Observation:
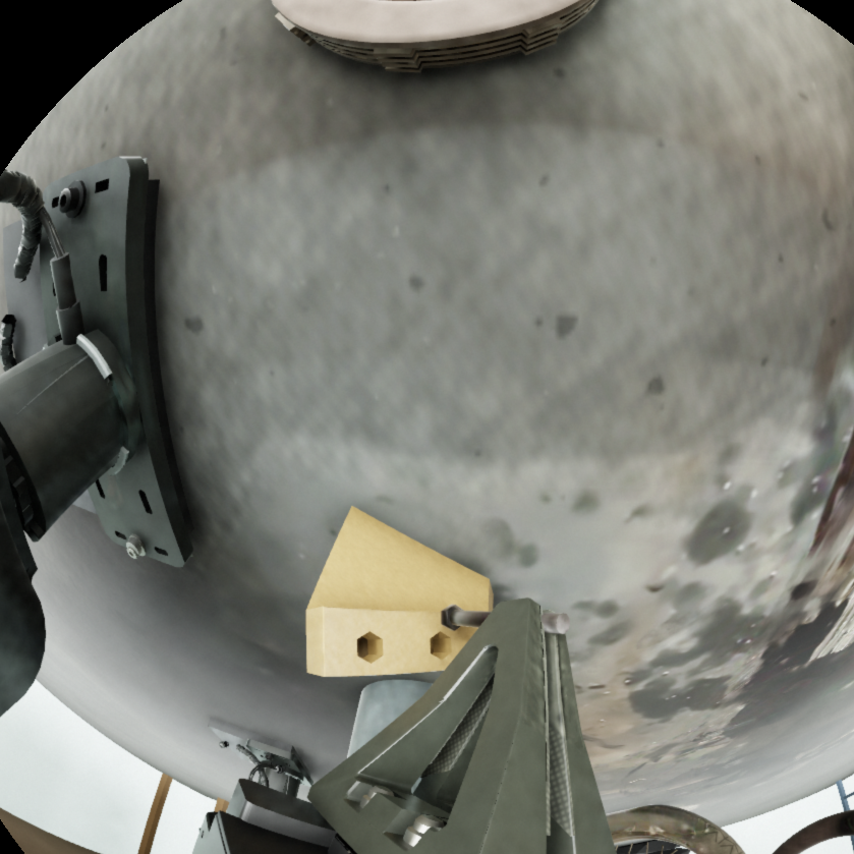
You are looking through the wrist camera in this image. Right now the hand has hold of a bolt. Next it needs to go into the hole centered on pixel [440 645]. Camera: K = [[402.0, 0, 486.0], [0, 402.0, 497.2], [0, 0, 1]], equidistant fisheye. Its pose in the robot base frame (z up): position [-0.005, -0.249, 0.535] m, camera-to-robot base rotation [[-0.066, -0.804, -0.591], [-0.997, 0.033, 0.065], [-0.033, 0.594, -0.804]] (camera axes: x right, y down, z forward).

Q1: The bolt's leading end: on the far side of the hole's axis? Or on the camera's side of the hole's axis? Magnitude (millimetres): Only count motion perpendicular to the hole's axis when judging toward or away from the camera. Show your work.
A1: Leading end at [449, 617], hole at [440, 645]
Gap along the axis ≈ 4.4 mm
Pushed straight in, it lands at [442, 618]
Its miss has a component of 4.1 px away from the camera
Scale that way ≈ 2.26 px/mm
Offset = 4.1 / 2.26 = 1.8 mm
Answer: Far side, 1.8 mm

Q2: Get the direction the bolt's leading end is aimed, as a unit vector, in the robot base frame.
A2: [-0.57, 0.67, -0.48]

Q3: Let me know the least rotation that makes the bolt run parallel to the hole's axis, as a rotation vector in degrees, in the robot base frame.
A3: [7, 5, -1]

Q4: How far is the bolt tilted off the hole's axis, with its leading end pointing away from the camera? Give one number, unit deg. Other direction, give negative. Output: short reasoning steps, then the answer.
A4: Leading end at [449, 617]
50 mm back along its center line: [554, 623]
If it were straight, that would be at [562, 599]
The difference has a component of 9.5 px towards the camera
At about 2.33 px/mm, that's 9.5 / 2.33 = 4.1 mm
Its tail end leans asin(4.1 / 50) = 5° that way, so its leading end points away from the camera
Answer: 5

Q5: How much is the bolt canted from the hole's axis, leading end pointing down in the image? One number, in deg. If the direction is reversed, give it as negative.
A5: -7

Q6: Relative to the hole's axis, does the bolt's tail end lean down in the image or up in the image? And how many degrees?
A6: Down, 7 deg

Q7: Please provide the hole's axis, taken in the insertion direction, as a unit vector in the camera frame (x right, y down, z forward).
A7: [-0.66, 0.30, 0.68]

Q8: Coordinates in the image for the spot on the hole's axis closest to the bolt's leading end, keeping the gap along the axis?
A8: [448, 645]
